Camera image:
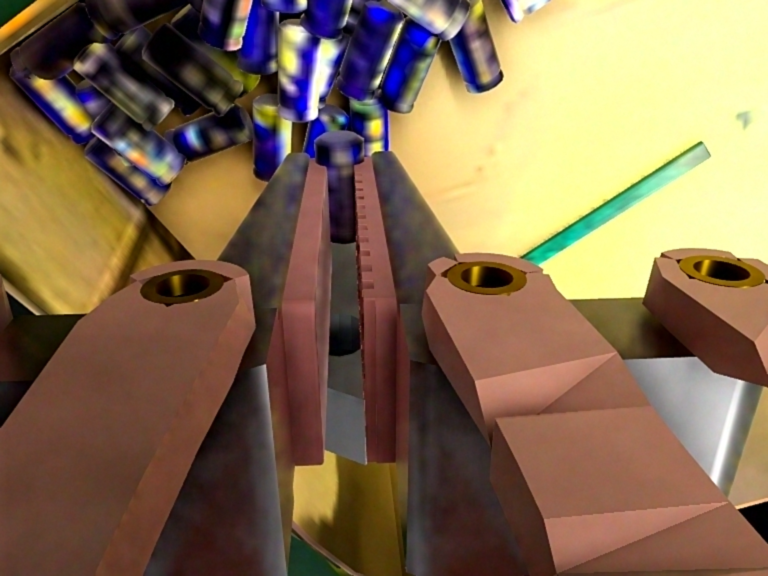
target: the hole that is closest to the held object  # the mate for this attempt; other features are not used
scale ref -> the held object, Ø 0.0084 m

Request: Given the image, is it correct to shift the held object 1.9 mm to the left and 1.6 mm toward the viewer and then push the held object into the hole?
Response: No. Tilt the held object's tail end 10° toward the viewer, pivoting on its leading end. Then make that move, and guide it straight in.

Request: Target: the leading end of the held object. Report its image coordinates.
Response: (344, 235)

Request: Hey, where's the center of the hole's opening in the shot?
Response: (338, 334)

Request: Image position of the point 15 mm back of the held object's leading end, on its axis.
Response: (339, 156)

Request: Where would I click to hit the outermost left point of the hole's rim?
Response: (308, 335)

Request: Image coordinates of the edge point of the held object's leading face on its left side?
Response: (320, 236)

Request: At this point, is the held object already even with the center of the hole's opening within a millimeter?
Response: no

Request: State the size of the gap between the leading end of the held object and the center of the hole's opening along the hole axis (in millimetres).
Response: 24.0 mm

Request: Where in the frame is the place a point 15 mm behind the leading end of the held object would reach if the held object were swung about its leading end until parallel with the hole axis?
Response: (341, 162)

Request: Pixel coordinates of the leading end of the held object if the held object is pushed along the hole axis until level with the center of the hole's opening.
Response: (347, 328)
